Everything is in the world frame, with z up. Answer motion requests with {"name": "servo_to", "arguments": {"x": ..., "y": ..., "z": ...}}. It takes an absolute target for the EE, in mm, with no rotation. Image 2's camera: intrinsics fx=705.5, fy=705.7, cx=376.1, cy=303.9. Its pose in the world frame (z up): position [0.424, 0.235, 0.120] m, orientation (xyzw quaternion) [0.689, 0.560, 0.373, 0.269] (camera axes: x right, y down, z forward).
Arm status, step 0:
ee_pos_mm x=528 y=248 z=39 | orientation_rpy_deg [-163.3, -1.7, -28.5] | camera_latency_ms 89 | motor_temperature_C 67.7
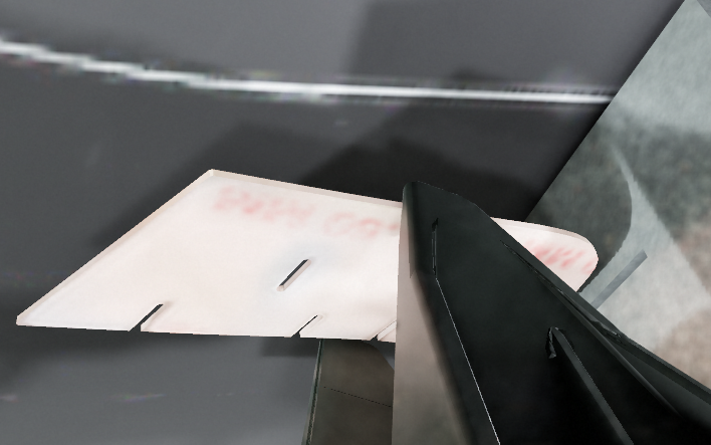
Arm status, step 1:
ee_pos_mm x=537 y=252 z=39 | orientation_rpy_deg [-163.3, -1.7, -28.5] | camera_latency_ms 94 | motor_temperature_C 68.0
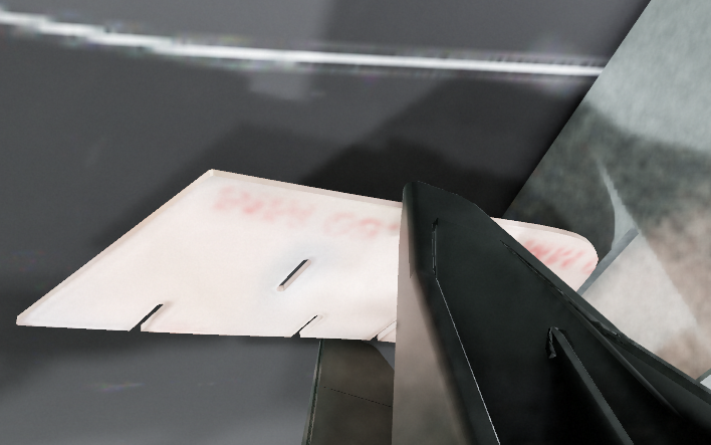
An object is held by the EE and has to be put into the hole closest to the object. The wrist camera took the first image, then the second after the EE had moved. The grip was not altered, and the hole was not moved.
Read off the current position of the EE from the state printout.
x=537 y=252 z=39

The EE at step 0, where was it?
x=528 y=248 z=39

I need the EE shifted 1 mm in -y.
{"name": "servo_to", "arguments": {"x": 537, "y": 251, "z": 39}}
